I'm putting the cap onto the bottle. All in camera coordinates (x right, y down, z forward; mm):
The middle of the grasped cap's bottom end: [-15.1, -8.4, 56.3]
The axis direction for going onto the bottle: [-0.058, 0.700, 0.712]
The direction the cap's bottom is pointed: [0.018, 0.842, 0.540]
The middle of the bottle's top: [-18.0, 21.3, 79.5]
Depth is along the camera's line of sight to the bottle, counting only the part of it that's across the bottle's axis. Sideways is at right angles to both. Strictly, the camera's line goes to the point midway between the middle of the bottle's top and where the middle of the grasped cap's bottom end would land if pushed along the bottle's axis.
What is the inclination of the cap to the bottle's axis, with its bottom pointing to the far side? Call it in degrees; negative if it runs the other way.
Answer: -14
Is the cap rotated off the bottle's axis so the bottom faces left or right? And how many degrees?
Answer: 0°
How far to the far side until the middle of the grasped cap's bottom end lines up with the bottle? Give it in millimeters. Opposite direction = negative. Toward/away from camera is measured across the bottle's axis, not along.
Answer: -4.4
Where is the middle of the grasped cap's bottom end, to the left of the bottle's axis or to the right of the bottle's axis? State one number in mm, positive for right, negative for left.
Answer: 2.2
